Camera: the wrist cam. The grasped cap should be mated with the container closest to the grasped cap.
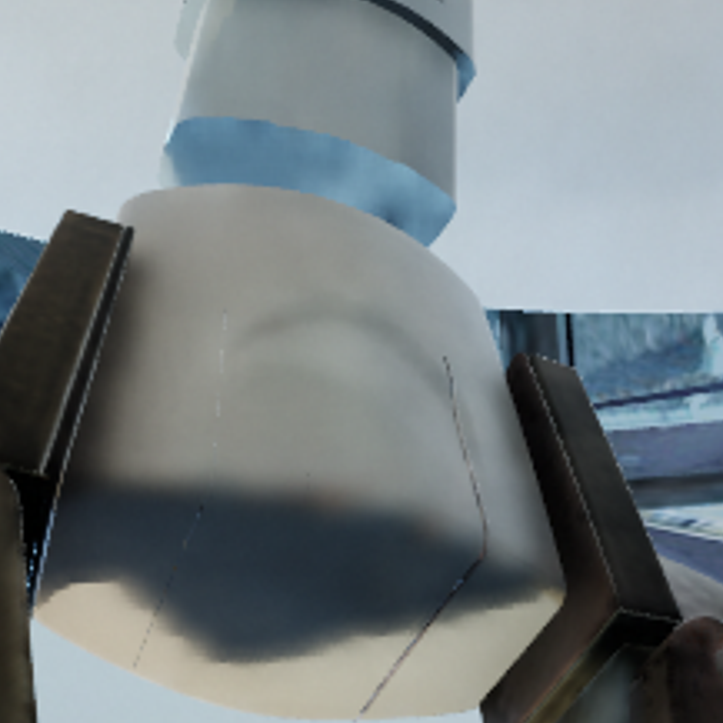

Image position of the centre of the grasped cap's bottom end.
(289,309)
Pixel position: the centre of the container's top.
(305,195)
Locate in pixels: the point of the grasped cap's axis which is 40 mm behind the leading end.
(289,574)
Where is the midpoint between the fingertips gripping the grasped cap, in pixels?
(301,362)
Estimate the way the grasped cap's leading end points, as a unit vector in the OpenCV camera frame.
[-0.03, -0.57, 0.82]
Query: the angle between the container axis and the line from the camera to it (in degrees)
51.8 degrees
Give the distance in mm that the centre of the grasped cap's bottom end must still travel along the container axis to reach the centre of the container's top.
20.9 mm
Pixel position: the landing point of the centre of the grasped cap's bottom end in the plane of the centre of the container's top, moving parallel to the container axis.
(307,172)
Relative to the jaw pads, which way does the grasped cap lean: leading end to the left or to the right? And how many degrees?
left, 1.0 degrees
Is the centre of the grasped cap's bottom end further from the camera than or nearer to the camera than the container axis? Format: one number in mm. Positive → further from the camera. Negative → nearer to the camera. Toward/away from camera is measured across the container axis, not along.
-5.0
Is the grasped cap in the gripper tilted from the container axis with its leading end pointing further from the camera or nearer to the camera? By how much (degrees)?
further, 25.7 degrees
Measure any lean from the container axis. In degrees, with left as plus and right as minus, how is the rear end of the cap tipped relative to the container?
-4.2°
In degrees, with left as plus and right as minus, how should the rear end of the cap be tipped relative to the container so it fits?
+4.2°
